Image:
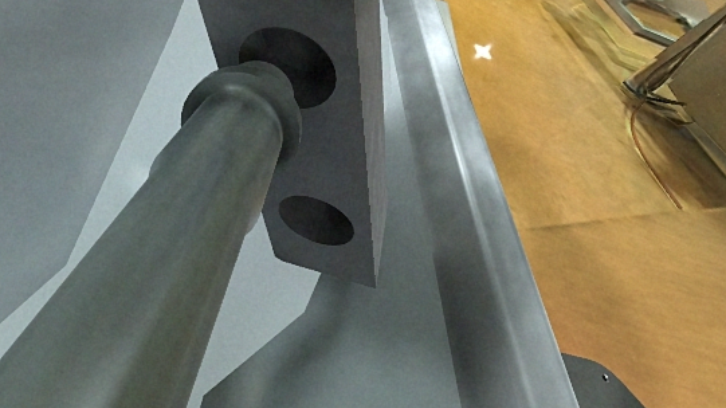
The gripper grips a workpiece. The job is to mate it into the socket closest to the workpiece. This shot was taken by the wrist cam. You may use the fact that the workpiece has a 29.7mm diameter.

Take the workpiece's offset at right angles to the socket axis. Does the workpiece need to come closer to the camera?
Yes.

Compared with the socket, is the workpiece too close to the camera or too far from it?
Too far

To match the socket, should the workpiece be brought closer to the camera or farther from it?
Closer

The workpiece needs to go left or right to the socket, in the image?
Right

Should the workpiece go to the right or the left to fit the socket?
It should go to the right.

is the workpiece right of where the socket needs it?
no

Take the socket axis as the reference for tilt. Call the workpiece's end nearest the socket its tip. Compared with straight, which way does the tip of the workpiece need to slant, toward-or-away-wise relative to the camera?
Toward the camera
